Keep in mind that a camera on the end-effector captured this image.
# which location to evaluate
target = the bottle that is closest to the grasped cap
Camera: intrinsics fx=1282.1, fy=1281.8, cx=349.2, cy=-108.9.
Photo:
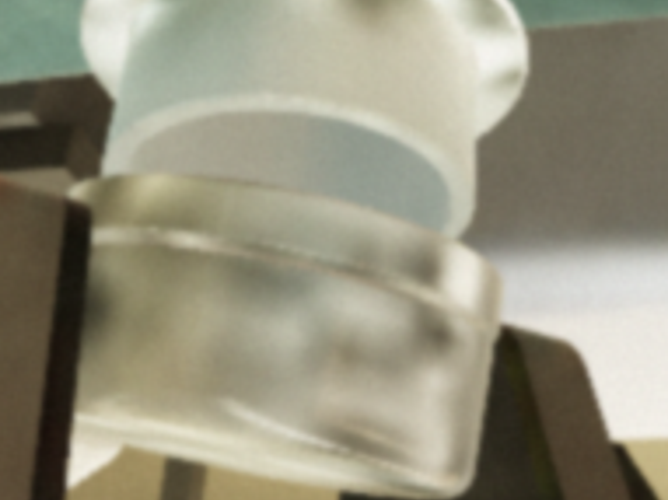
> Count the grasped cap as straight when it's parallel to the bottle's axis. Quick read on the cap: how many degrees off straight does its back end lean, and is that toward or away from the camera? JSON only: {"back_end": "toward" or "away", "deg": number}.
{"back_end": "away", "deg": 12}
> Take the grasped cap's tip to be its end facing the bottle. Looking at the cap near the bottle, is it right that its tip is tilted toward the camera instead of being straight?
Yes
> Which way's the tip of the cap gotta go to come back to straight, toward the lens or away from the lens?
Away
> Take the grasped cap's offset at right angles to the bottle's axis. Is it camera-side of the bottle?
Yes.
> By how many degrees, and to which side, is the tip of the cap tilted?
6° to the right
